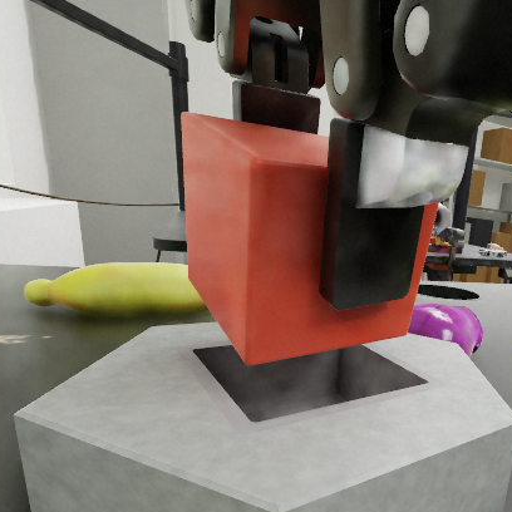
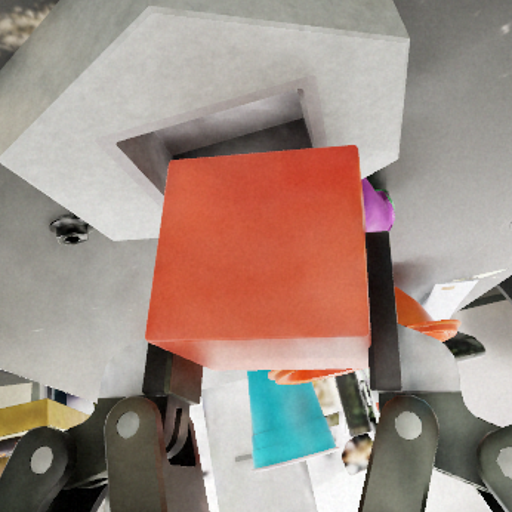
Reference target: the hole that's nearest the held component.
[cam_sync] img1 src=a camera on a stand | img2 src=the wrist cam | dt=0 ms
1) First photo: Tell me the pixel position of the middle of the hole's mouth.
x=309, y=365
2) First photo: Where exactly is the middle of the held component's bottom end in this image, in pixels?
x=298, y=308
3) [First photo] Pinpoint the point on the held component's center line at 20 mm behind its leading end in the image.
x=305, y=242
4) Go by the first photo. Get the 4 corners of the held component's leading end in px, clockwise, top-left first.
x=187, y=280, x=331, y=271, x=408, y=337, x=246, y=368
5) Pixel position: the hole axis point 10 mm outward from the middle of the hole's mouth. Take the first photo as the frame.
x=310, y=331
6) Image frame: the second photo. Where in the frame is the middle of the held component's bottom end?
x=278, y=194
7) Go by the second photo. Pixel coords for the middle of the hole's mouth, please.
x=232, y=161
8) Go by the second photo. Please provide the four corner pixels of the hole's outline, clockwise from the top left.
x=114, y=142, x=302, y=87, x=321, y=174, x=181, y=214
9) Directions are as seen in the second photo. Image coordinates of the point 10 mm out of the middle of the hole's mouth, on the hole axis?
x=239, y=190
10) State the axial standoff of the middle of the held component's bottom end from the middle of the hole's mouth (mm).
13.8
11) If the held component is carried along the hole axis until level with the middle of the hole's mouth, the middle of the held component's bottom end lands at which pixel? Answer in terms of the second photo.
x=268, y=153
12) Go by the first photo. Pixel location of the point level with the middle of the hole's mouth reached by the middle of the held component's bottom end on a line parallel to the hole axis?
x=297, y=353
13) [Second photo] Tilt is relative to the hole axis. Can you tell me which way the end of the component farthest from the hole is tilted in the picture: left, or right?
Left
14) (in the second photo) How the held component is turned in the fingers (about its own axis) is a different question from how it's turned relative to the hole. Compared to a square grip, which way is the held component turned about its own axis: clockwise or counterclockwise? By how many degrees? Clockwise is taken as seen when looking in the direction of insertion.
0 degrees
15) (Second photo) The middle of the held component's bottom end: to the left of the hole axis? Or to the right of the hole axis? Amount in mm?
10.6 mm right
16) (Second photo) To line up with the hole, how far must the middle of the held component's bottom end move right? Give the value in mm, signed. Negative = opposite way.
-10.6
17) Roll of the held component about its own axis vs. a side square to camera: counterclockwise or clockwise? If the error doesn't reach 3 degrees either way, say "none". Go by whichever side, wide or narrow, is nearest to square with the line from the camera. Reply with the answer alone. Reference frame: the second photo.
counterclockwise
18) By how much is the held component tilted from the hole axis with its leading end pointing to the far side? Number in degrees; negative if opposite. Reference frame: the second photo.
1
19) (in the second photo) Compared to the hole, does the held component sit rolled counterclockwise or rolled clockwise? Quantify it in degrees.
1 degree counterclockwise
